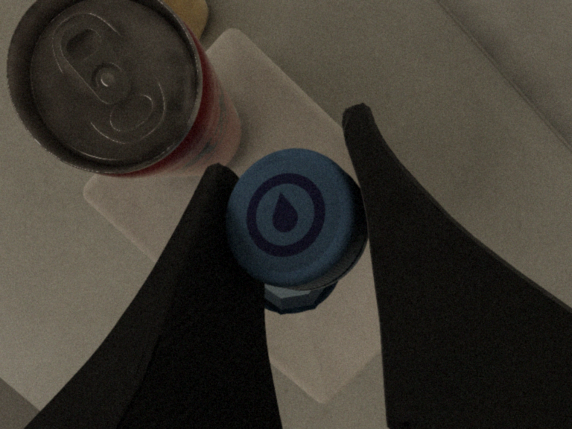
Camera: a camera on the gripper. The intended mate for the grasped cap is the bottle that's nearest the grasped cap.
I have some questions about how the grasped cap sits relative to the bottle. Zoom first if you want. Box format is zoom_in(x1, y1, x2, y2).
zoom_in(150, 60, 490, 400)
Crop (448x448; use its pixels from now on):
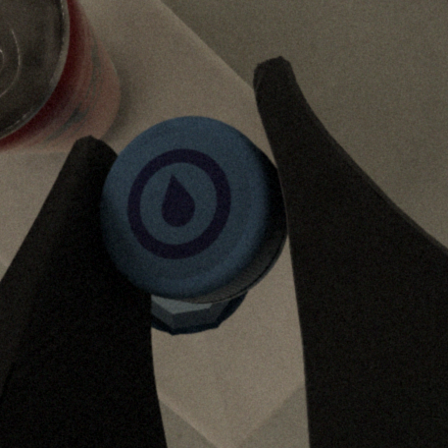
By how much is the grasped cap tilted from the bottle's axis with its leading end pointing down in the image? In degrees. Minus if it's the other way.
16.9
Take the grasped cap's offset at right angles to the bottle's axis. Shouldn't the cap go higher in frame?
No
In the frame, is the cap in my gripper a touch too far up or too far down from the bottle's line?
up
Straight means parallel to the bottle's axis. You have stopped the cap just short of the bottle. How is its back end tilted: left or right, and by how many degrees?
Left, 25.2°
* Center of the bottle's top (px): [185, 278]
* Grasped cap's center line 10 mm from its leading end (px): [184, 206]
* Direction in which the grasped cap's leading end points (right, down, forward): [0.39, 0.20, 0.90]
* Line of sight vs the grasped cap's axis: 22.6°
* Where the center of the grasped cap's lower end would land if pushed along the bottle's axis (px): [200, 209]
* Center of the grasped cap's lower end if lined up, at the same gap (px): [189, 294]
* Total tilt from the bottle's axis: 31.0°
